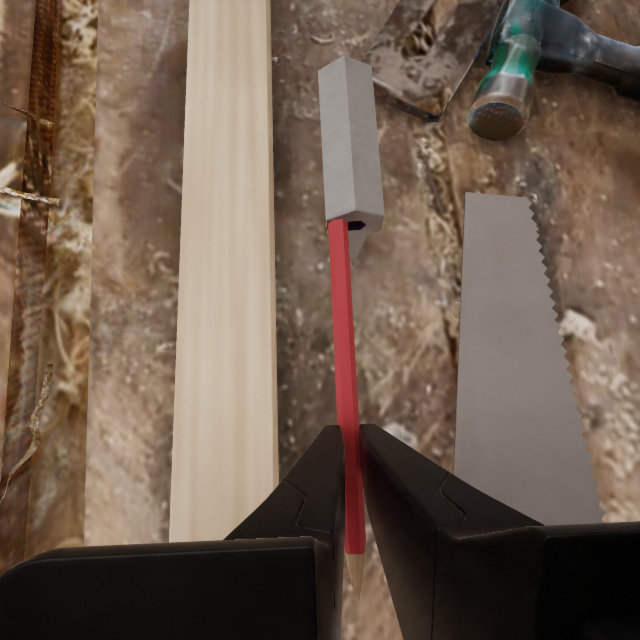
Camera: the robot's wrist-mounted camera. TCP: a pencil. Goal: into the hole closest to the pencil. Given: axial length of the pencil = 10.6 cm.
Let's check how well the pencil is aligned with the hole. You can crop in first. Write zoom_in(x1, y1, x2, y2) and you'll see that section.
zoom_in(270, 170, 410, 310)
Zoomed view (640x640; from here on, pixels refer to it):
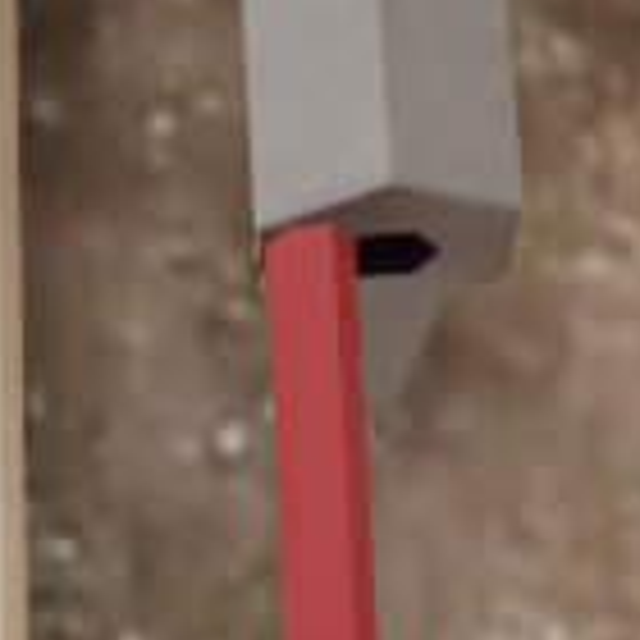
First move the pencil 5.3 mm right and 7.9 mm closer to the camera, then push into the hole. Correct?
Not yet. That move goes the wrong way. Shift the pencil 5.3 mm right and 7.9 mm farther from the camera. Then guide it straight in.
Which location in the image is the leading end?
(310, 244)
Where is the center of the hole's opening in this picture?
(387, 255)
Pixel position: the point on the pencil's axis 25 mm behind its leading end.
(328, 598)
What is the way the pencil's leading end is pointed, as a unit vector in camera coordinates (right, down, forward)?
[-0.04, -0.97, 0.23]
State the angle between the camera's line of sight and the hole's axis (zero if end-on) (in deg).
65 deg
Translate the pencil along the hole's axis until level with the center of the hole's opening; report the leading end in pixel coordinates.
(308, 210)
